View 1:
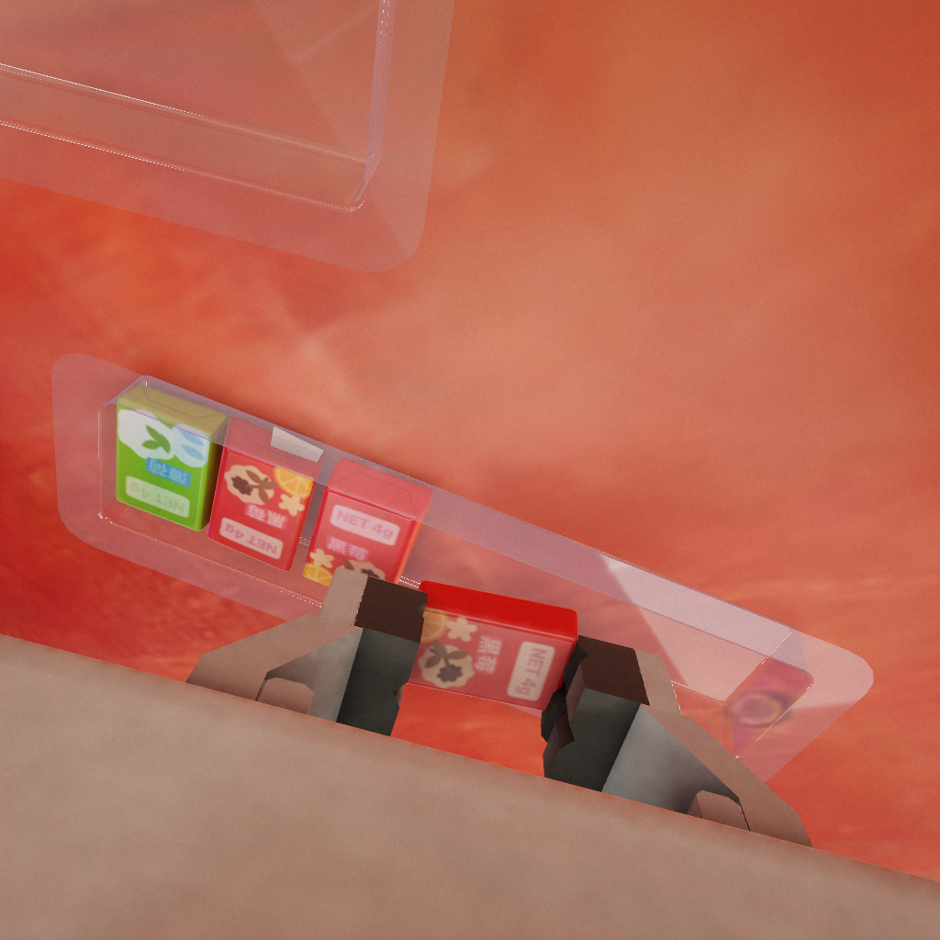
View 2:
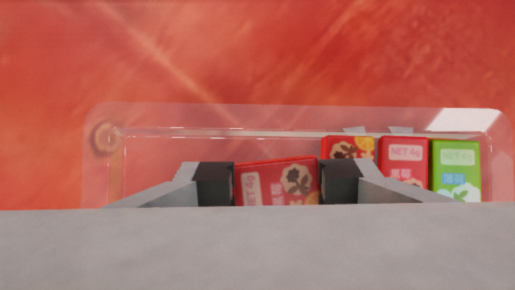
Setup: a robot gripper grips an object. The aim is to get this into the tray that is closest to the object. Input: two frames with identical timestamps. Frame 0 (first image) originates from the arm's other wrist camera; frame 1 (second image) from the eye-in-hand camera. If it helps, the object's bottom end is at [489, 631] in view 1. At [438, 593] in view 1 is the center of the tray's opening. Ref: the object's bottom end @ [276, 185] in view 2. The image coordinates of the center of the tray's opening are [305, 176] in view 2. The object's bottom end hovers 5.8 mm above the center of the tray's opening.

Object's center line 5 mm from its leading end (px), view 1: [487, 652]
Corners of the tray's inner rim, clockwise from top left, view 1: [99, 399], [816, 676], [729, 761], [99, 519]
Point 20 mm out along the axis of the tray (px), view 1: [404, 690]
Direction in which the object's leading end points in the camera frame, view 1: [0.08, -0.51, 0.86]
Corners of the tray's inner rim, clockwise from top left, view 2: [110, 127], [489, 133], [491, 222], [107, 221]
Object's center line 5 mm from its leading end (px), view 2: [276, 189]
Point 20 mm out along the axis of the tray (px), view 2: [318, 177]
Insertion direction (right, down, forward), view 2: [-0.06, 0.06, 1.00]
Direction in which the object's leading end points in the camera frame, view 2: [0.03, -0.13, 0.99]
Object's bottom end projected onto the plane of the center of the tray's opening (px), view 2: [274, 184]
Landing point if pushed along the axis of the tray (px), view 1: [496, 604]

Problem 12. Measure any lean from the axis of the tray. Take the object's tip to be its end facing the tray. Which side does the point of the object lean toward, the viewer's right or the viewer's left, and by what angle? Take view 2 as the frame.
The viewer's right, 5°

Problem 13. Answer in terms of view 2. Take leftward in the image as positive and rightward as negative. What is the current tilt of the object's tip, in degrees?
-5°

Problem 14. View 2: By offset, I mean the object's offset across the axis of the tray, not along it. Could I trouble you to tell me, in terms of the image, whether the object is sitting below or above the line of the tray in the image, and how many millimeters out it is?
Below, 2.7 mm

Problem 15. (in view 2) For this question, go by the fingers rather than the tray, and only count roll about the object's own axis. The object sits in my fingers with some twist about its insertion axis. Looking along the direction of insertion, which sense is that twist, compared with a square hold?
Counterclockwise

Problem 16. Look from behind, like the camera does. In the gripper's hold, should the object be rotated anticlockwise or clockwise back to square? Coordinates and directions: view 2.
It should be rotated clockwise by 5 degrees.

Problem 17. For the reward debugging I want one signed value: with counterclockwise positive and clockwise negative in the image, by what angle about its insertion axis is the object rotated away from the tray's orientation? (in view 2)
8°

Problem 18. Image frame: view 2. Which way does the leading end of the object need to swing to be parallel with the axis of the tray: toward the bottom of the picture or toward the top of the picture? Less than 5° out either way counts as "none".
Down

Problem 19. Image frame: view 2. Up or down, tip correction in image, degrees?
Down 11°
